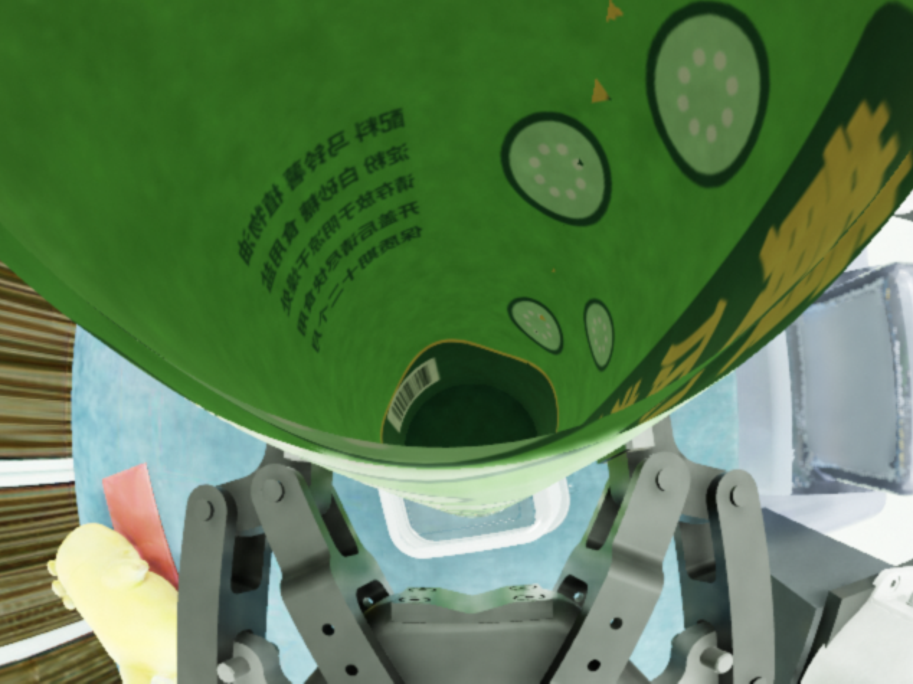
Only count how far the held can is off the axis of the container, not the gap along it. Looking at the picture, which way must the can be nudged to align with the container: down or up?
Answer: Down

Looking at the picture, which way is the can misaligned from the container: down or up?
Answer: Up

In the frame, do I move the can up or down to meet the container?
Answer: down

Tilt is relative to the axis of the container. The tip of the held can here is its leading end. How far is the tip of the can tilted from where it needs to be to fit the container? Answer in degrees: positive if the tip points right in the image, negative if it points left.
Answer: -7°

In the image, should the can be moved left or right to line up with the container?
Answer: Left

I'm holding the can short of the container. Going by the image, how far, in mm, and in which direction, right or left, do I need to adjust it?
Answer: 15.6 mm, left

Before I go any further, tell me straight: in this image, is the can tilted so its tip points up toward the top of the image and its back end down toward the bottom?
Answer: No

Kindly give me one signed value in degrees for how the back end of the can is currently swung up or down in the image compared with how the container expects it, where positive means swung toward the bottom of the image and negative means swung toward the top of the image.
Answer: -17°

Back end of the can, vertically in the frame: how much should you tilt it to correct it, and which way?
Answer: 17°, down
